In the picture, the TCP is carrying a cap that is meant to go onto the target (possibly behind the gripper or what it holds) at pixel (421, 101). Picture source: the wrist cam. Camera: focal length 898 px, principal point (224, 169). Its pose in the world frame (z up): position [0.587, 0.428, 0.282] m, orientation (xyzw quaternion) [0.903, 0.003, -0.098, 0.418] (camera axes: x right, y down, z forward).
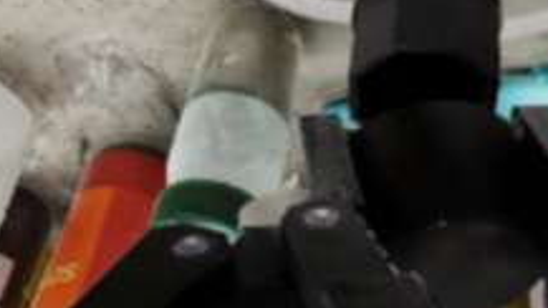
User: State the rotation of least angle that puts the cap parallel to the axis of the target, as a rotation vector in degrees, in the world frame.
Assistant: [-1, -11, 0]

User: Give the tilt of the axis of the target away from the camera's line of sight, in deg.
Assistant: 45°

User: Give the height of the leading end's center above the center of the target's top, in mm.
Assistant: 9.5 mm

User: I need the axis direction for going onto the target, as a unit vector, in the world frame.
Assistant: [0.00, 0.00, -1.00]

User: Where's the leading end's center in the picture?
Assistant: (422, 162)

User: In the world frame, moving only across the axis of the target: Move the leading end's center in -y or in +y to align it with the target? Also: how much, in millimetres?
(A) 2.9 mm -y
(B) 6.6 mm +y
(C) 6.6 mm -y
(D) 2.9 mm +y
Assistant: B

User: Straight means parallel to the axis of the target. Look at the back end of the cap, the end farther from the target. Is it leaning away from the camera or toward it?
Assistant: Away

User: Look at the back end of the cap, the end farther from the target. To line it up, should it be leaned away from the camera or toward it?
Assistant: Toward it

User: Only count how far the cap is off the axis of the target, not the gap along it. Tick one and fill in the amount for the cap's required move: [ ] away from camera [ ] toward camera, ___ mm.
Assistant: Toward camera, 6.7 mm

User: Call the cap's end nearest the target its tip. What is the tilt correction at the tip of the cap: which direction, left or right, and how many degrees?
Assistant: Right, 11°

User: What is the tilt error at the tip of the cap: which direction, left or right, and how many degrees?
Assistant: Left, 11°

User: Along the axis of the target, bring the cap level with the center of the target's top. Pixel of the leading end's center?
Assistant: (424, 125)

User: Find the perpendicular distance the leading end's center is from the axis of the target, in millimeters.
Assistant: 6.7 mm
